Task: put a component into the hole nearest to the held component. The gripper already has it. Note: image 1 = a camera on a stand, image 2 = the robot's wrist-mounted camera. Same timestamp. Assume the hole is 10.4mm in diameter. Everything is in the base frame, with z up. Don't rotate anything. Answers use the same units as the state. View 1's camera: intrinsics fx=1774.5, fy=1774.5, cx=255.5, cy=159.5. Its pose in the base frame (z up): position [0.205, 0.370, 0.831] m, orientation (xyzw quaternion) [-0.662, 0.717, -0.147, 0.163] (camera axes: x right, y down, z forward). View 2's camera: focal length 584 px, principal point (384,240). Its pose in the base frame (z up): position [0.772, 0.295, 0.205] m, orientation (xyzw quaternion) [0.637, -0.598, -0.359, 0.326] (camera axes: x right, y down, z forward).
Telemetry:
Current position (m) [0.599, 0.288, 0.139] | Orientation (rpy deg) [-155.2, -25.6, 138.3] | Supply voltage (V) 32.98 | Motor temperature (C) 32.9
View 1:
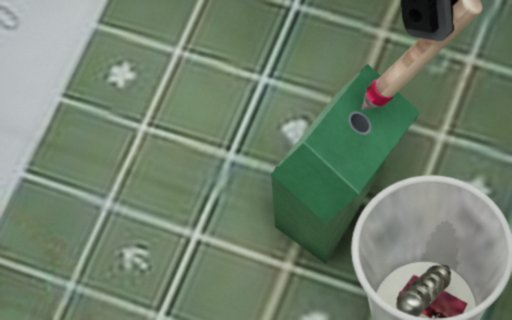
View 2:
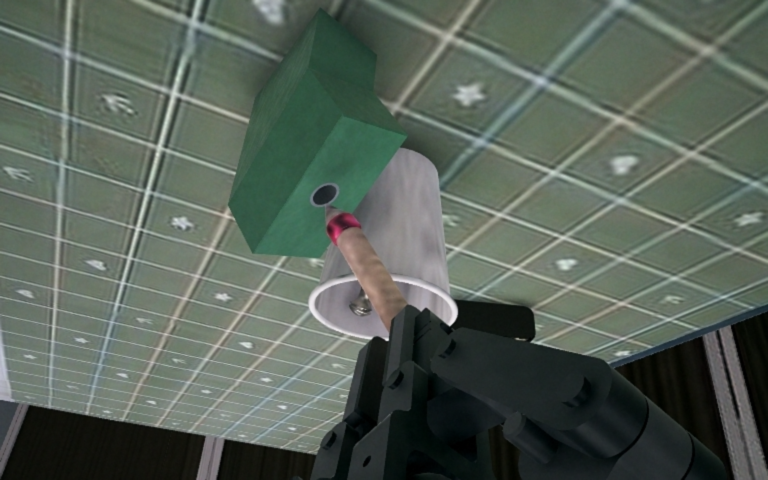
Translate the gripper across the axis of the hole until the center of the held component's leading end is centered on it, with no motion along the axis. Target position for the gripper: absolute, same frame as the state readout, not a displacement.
[0.596, 0.286, 0.138]
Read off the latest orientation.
[-155.2, -25.6, 138.3]
